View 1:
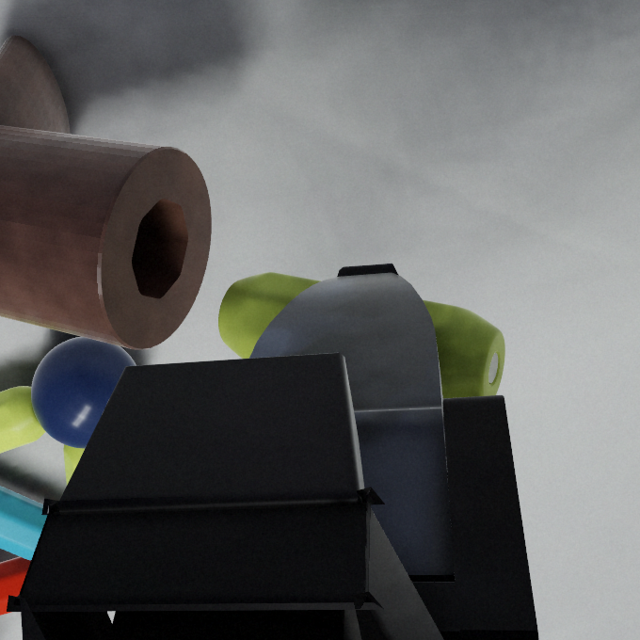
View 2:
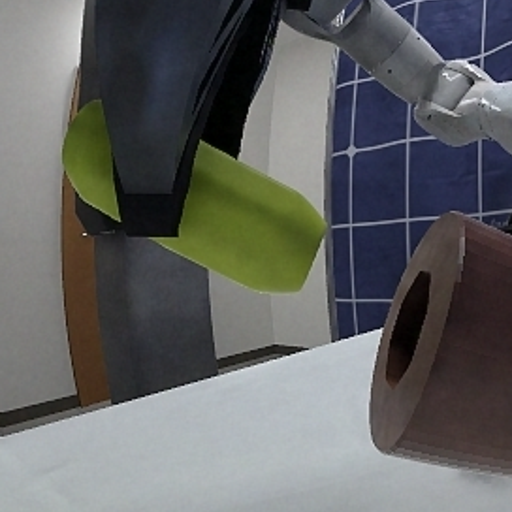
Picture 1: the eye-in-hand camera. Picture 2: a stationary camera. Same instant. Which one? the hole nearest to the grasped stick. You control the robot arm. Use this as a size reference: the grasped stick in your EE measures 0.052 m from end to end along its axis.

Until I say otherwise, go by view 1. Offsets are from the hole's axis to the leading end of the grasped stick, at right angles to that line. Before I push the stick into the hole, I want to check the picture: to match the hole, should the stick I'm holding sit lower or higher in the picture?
higher

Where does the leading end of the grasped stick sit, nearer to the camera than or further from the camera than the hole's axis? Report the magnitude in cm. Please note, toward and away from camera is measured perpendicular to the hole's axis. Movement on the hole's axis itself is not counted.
Further, 0.19 cm

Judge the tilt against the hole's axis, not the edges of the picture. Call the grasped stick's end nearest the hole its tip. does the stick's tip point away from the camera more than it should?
yes

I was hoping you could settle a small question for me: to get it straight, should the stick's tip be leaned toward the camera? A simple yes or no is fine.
Yes
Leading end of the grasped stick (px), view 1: [235, 312]
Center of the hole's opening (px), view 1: [161, 249]
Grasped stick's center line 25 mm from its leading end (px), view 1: [349, 337]
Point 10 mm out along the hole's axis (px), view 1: [202, 256]
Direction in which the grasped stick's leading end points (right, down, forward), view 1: [-0.84, -0.12, 0.53]
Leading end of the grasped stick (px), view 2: [313, 258]
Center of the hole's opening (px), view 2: [406, 328]
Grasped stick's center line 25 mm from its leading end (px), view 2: [192, 198]
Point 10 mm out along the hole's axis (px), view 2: [350, 308]
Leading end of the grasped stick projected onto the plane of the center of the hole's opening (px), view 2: [406, 294]
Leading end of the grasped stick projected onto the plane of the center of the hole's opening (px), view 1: [156, 295]
